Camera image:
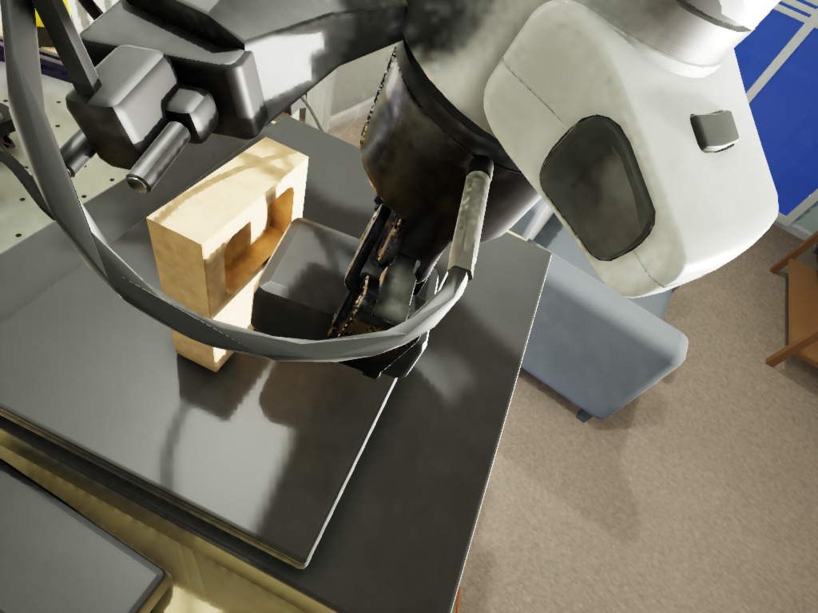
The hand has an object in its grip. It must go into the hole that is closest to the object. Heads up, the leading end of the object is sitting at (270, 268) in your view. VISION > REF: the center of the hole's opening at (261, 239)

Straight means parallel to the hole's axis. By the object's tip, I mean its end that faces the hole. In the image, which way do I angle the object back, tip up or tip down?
Tip up

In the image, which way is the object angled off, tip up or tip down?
Tip down

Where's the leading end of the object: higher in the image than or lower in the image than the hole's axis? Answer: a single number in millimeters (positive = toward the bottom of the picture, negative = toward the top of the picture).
14.5

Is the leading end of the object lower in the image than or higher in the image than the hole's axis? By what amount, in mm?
Lower, 14.5 mm

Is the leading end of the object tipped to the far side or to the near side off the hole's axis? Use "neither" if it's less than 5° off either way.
Near side

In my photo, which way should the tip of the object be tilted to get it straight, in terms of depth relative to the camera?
Away from the camera
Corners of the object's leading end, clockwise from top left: (291, 217), (284, 255), (247, 323), (251, 285)
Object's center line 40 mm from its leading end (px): (330, 290)
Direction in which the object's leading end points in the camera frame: [-0.93, -0.34, -0.14]

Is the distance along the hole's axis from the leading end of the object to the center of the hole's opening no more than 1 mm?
No
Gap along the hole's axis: 14.2 mm
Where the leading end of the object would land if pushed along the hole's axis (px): (250, 259)
